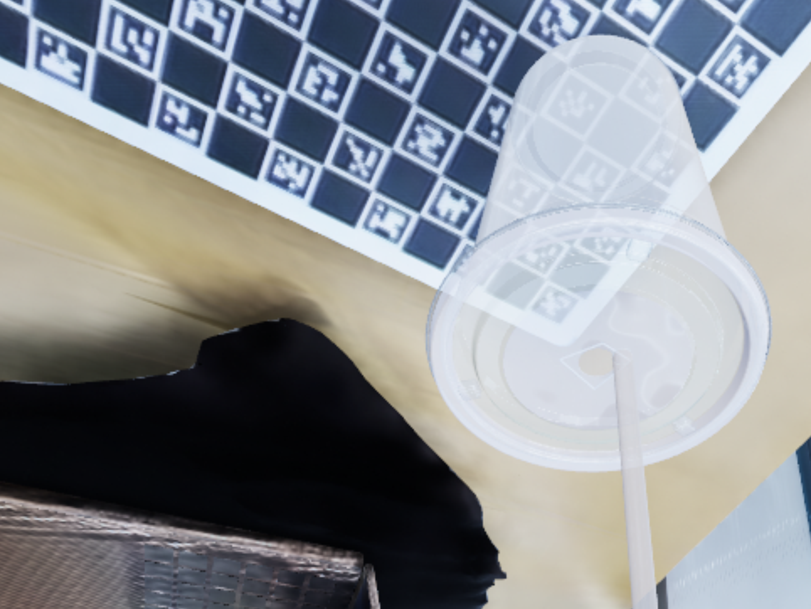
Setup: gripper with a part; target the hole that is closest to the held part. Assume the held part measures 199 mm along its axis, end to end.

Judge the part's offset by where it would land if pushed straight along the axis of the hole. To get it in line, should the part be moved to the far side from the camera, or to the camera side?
To the far side from the camera, 6.7 mm.
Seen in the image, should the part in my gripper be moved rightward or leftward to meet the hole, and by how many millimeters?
Leftward, 8.7 mm
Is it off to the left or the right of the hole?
right
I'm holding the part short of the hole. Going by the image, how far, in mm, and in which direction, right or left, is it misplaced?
8.7 mm, right
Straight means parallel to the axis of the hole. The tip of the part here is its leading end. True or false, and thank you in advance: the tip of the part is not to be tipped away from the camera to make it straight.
True
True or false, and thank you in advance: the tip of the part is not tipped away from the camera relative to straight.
False
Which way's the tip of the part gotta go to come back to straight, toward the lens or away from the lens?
Toward
